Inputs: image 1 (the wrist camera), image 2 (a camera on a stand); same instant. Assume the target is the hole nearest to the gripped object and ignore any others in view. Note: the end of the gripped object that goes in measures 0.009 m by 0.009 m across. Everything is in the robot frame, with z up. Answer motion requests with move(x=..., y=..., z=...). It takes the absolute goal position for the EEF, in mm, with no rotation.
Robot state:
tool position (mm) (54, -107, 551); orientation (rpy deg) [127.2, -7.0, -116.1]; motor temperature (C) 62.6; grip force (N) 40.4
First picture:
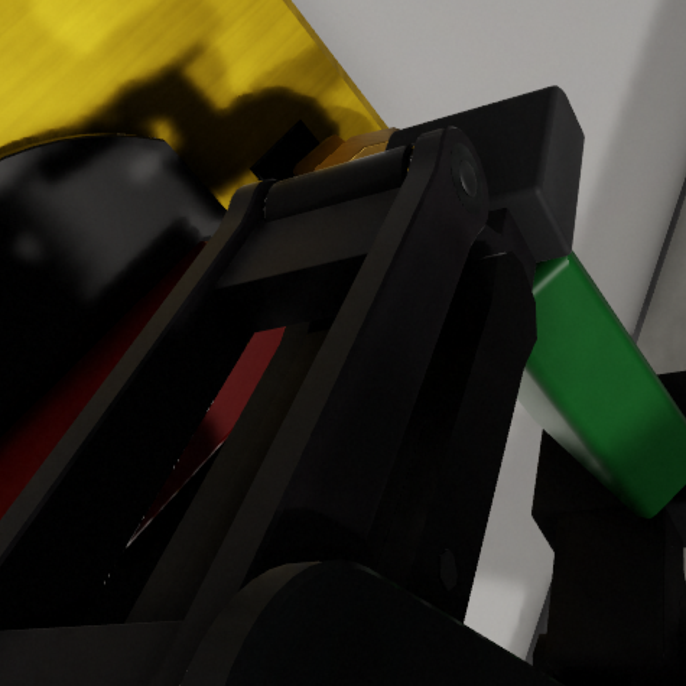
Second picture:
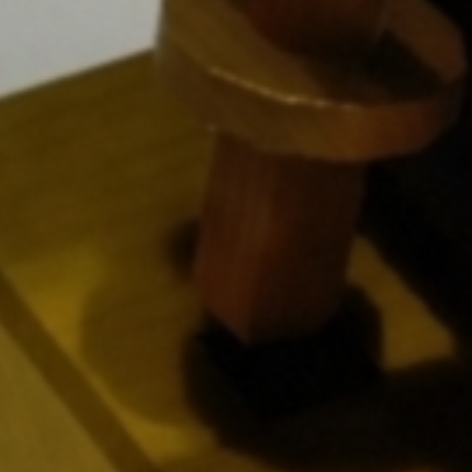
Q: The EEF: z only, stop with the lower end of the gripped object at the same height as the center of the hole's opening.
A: move(x=54, y=-107, z=547)
